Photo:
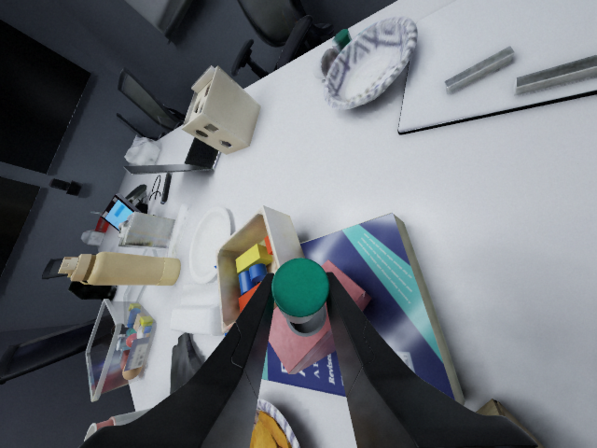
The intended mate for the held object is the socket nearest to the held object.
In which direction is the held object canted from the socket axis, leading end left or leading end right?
left
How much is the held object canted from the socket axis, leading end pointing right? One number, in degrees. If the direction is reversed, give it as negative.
-12
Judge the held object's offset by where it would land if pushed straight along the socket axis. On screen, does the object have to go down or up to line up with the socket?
Down
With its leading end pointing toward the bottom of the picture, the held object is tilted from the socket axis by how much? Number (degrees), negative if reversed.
-7
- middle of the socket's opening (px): (305,312)
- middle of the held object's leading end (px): (298,302)
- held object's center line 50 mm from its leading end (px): (298,286)
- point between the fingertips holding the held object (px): (298,277)
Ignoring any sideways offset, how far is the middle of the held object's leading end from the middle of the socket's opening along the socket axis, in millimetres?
Unclear at this size: about 21 to 40 mm. A closer look would settle it.
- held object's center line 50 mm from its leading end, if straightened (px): (281,276)
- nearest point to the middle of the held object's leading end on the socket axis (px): (299,304)
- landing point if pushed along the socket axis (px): (305,310)
